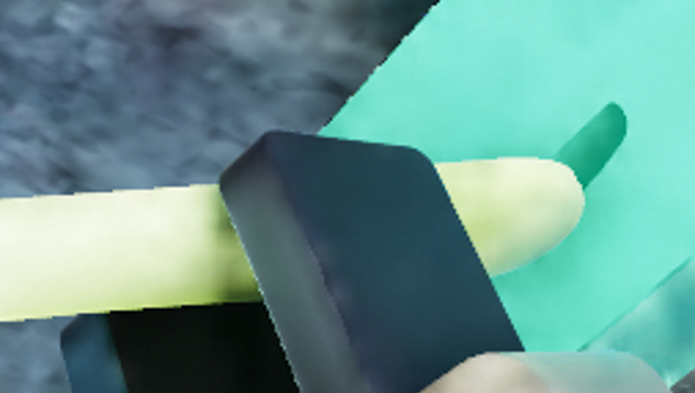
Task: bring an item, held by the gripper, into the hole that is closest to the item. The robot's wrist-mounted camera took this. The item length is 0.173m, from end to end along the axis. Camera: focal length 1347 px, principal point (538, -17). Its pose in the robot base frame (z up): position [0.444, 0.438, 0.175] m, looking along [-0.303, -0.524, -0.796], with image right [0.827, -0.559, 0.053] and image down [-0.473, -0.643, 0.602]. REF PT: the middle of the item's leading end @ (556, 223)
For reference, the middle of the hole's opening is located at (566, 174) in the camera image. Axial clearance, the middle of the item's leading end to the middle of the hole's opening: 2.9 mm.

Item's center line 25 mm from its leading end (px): (416, 237)
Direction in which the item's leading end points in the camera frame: [0.60, 0.08, 0.79]
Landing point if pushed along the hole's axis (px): (571, 222)
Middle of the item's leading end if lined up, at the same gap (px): (551, 174)
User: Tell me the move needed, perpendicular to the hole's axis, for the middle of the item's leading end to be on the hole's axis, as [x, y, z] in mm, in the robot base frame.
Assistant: [1.9, 3.4, -4.5]
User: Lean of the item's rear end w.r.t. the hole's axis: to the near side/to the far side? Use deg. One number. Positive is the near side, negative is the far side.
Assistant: 3.9
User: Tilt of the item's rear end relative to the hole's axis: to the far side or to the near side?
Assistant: Near side
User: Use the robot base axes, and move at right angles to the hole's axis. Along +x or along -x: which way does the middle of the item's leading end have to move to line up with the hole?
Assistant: +x
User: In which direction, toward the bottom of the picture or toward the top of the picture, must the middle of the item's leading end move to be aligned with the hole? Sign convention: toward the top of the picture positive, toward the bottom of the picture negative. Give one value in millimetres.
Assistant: 5.9
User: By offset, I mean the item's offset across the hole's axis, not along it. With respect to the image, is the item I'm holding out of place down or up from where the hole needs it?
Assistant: down
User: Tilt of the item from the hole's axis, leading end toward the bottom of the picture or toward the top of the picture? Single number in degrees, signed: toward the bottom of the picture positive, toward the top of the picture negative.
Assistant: -1.4
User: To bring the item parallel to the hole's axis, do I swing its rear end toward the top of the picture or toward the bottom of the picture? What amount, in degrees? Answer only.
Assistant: 1.4° up
